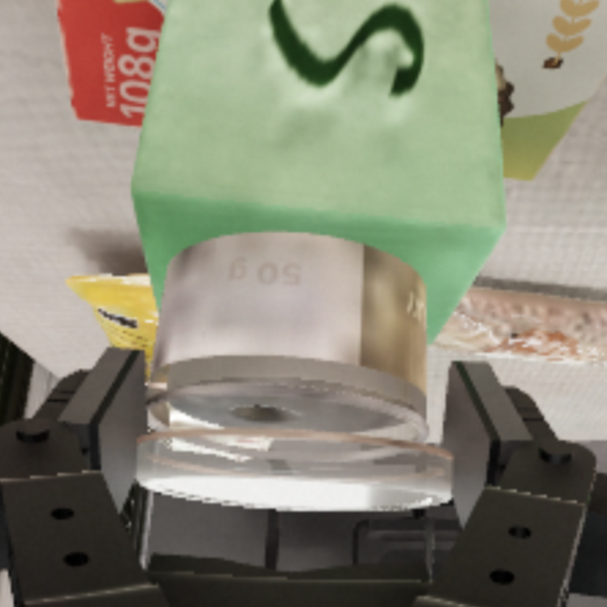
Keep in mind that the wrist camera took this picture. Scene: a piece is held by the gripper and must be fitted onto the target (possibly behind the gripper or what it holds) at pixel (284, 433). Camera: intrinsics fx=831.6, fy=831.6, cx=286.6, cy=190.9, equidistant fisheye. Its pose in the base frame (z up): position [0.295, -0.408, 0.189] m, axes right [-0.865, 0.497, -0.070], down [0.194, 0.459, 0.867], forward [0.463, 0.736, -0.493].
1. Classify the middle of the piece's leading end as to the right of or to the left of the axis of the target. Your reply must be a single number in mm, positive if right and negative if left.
3
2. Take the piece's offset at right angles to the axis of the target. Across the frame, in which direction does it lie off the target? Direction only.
right
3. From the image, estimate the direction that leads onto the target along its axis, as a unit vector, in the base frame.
[0.00, 0.00, -1.00]
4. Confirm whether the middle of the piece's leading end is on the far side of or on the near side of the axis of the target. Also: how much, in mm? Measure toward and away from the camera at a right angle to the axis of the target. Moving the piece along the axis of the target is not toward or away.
Hard to tell from this view: somewhere between 13 mm to the near side and 2 mm to the near side. I'd look again from closer, or from another side.
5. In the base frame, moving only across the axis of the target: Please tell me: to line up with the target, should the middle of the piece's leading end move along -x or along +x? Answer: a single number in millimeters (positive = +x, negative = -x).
5
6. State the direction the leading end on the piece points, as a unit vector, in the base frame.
[-0.02, -0.05, -1.00]
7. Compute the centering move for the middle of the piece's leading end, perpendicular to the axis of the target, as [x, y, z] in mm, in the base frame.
[5.3, 3.5, 0.0]
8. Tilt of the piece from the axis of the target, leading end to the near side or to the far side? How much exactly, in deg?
near side, 3 deg
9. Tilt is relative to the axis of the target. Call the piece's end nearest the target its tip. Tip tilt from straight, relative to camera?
3° toward the camera.
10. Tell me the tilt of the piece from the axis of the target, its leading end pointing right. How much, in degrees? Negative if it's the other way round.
-1
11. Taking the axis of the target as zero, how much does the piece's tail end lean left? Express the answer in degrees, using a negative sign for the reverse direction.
-1
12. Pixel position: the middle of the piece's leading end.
[296, 457]
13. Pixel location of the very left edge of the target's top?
[139, 421]
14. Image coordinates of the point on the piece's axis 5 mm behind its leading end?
[294, 482]
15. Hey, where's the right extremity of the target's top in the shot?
[429, 441]
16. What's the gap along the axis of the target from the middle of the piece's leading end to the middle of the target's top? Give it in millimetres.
6 mm
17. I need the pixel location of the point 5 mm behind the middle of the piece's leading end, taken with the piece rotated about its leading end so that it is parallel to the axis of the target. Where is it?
[294, 482]
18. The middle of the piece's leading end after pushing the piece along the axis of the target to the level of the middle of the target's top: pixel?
[298, 428]
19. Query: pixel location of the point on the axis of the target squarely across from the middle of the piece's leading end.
[281, 462]
